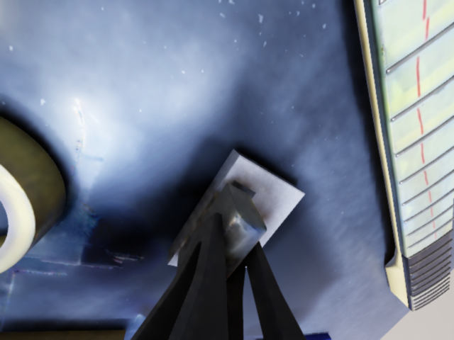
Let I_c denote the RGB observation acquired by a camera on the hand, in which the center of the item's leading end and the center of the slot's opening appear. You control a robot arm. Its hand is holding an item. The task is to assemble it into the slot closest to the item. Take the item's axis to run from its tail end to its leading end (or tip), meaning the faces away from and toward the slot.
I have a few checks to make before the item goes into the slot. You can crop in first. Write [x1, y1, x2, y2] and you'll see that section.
[130, 160, 270, 300]
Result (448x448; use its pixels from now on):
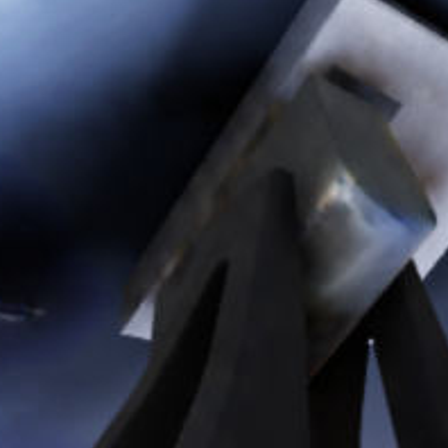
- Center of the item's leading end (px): (267, 207)
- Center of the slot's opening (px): (290, 201)
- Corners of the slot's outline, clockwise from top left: (331, 63), (409, 103), (254, 315), (175, 295)
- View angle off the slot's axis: 42 deg
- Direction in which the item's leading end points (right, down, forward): [-0.17, -0.41, 0.90]
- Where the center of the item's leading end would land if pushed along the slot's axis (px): (264, 197)

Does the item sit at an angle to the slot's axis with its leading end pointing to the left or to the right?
Right

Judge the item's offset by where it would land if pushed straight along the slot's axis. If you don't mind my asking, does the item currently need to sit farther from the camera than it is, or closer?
farther

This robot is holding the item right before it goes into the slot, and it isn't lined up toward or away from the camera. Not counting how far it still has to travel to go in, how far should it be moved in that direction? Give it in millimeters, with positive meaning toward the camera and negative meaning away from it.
-3.2 mm
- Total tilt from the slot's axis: 4 deg
